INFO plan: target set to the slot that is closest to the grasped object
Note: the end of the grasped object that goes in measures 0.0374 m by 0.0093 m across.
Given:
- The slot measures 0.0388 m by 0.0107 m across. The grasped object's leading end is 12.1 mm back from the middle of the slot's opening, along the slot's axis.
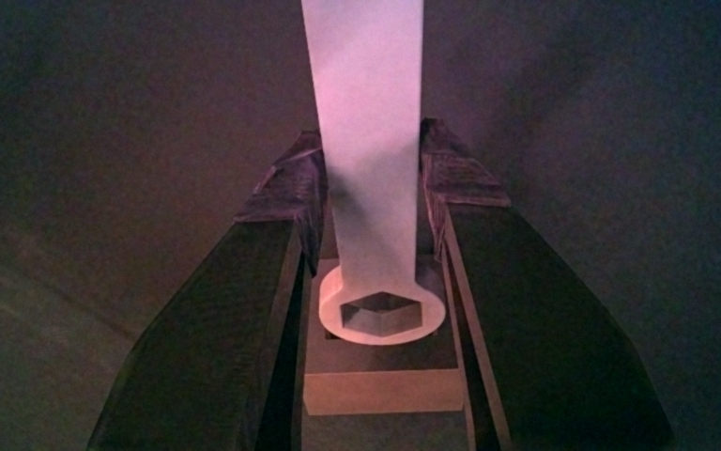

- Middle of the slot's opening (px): [380, 323]
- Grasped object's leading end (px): [383, 332]
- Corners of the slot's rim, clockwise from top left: [325, 312], [435, 308], [437, 335], [324, 339]
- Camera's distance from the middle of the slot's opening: 21.7 cm
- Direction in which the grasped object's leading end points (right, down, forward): [0.06, 0.61, 0.79]
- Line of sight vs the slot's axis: 28.3°
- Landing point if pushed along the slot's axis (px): [384, 349]

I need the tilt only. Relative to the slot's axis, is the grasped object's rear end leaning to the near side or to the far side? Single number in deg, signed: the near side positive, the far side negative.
-0.2

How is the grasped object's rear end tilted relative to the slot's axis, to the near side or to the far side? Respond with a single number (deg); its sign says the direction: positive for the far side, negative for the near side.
0.2

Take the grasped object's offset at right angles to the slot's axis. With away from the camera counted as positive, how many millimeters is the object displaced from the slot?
-10 mm

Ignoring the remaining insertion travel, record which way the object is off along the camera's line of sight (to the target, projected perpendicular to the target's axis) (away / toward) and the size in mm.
Toward, 10 mm
